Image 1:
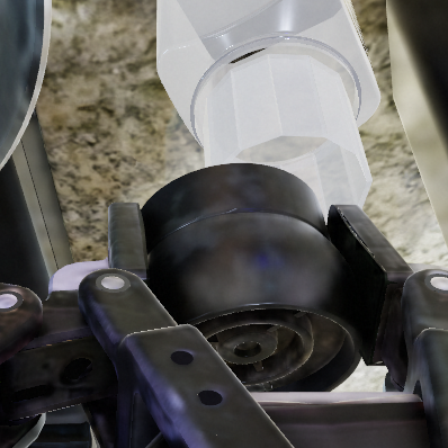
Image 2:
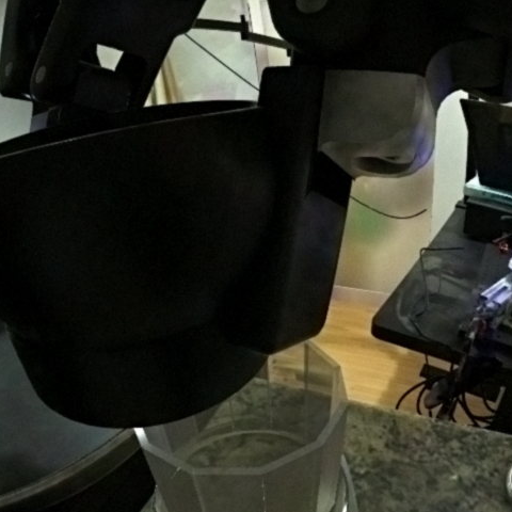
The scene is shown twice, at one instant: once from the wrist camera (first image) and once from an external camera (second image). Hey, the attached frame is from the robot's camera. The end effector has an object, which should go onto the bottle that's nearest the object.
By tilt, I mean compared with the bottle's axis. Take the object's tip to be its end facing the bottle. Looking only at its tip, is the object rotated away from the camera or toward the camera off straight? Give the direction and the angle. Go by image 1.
Toward the camera, 2°

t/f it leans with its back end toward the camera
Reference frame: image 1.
false

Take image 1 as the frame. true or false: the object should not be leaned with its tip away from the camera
false

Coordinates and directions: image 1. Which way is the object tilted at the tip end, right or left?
Left

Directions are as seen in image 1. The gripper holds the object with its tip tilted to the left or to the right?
The tip is tilted to the left.

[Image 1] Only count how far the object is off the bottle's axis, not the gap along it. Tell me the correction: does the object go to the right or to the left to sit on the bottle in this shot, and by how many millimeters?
To the right, 16.4 millimeters
